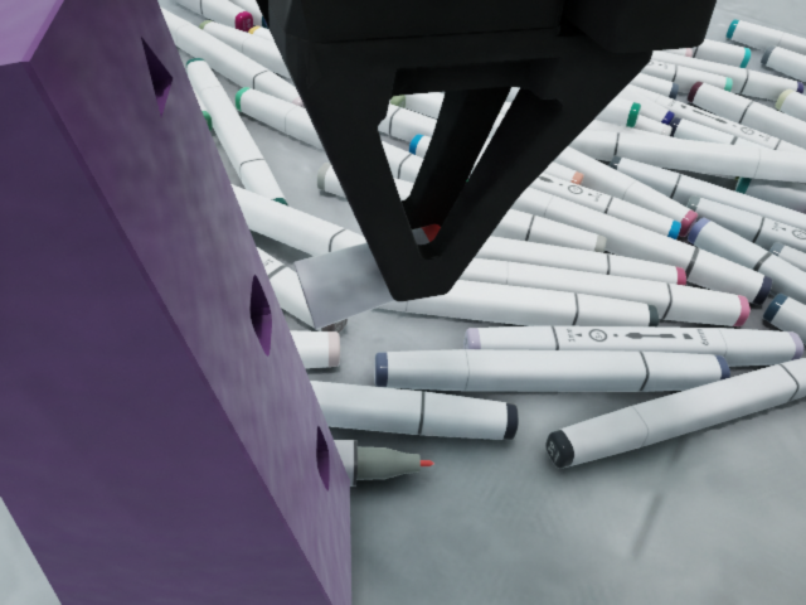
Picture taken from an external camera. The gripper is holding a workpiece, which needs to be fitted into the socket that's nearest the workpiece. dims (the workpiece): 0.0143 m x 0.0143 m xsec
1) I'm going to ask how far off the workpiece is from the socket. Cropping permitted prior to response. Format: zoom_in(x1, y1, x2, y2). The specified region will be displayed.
zoom_in(170, 200, 400, 430)
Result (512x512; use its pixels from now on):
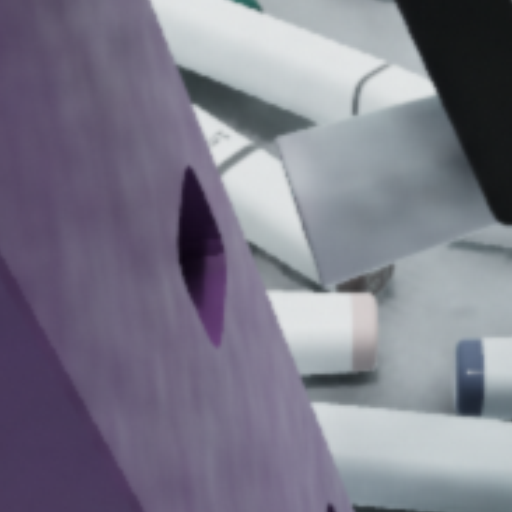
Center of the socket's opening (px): (203, 257)
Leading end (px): (298, 213)
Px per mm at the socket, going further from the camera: 2.3
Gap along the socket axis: 0.0104 m
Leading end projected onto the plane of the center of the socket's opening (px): (206, 228)
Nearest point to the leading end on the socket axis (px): (296, 242)

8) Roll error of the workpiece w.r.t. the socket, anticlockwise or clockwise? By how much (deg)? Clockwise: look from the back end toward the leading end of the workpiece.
5° anticlockwise

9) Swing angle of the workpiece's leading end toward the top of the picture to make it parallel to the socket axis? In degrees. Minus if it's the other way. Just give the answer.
9

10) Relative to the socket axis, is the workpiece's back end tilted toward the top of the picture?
Yes

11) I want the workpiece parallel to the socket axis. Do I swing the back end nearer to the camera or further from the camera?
Nearer
